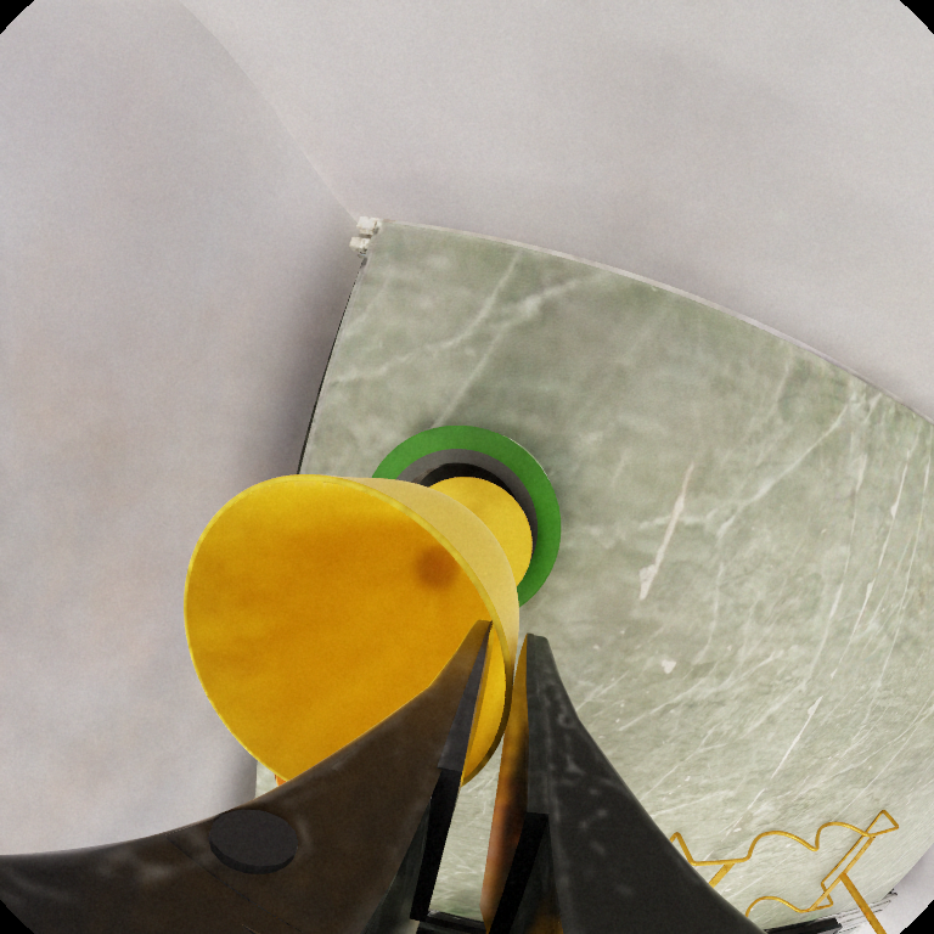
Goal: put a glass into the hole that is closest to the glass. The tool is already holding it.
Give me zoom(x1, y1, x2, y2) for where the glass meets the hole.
zoom(260, 430, 650, 820)
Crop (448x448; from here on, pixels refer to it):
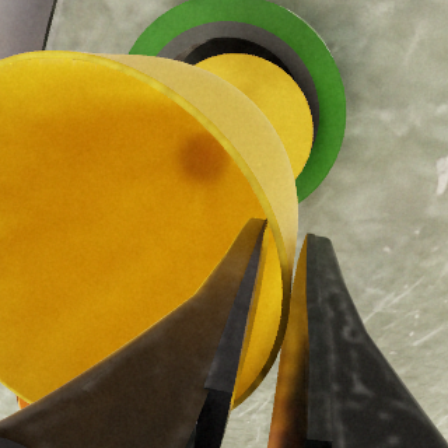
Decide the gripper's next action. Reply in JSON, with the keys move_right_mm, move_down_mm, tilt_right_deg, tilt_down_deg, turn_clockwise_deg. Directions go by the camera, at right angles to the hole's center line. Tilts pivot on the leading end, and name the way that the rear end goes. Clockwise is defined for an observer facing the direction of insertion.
{"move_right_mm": -6.7, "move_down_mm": -6.0, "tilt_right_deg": 2, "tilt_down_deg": 3, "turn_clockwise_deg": 0}
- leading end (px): (235, 130)
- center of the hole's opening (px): (226, 113)
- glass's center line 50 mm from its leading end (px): (211, 151)
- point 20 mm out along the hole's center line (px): (219, 121)
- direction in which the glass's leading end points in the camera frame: [0.19, 0.00, 0.98]
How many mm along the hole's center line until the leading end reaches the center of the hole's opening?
Can't tell exactly when looking along the axis: about 0 to 19 mm. A side view would help.
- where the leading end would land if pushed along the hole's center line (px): (239, 125)
